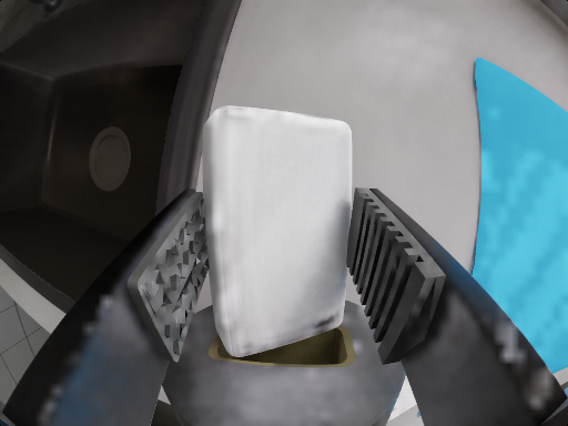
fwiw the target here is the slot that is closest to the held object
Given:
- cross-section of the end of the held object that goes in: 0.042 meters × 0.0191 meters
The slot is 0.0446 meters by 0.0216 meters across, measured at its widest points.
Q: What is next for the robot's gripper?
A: Roll the held object 33° clockwise, as seen from its rear end. Then push it straight in.
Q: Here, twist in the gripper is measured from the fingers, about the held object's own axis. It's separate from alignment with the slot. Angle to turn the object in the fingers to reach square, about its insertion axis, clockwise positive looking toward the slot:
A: +26°
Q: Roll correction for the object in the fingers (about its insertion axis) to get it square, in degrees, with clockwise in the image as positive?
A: 26°
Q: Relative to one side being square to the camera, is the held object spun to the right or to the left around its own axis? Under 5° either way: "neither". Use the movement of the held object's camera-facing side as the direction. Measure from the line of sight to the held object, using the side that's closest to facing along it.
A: Right
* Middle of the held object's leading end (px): [281, 333]
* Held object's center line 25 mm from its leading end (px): [281, 267]
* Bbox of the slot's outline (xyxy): [213, 323, 348, 363]
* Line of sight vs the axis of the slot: 51°
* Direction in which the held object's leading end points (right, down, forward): [0.00, 0.99, 0.15]
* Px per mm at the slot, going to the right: 2.8
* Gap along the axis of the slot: 5.3 mm
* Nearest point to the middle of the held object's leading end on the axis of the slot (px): [281, 332]
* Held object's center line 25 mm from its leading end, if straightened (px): [280, 266]
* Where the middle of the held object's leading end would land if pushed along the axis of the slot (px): [282, 344]
